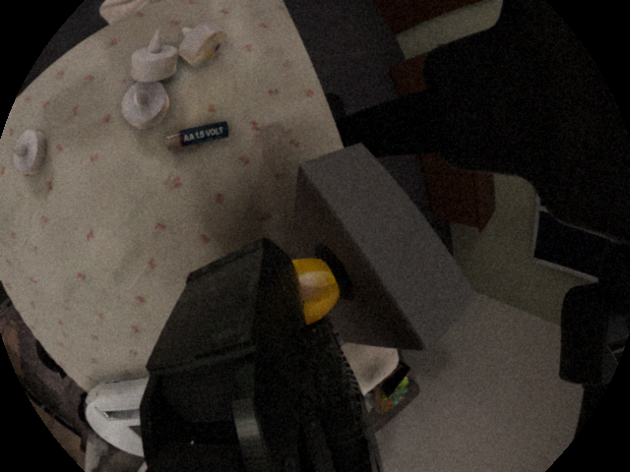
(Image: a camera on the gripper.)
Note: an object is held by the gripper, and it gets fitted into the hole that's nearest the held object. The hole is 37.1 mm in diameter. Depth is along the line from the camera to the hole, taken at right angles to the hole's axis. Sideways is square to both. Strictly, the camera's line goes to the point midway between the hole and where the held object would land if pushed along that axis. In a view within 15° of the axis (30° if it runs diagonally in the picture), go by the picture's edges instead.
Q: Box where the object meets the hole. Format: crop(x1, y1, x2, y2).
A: crop(290, 190, 430, 330)
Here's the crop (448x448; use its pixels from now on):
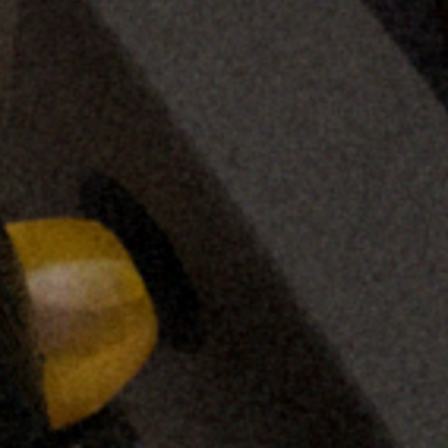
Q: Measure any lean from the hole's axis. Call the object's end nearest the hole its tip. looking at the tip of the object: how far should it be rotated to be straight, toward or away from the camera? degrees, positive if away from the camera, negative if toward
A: +18°
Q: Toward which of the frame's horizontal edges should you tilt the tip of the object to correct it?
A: Toward the top edge
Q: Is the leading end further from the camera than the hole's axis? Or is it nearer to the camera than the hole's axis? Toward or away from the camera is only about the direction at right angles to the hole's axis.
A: Nearer
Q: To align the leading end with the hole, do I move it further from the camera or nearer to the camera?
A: Further
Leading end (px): (140, 276)
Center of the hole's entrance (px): (137, 265)
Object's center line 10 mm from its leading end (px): (83, 303)
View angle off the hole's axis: 72°
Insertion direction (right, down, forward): [0.83, -0.44, 0.33]
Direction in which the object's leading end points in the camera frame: [0.90, -0.43, 0.01]
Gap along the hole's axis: 4 mm
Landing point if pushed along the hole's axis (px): (160, 264)
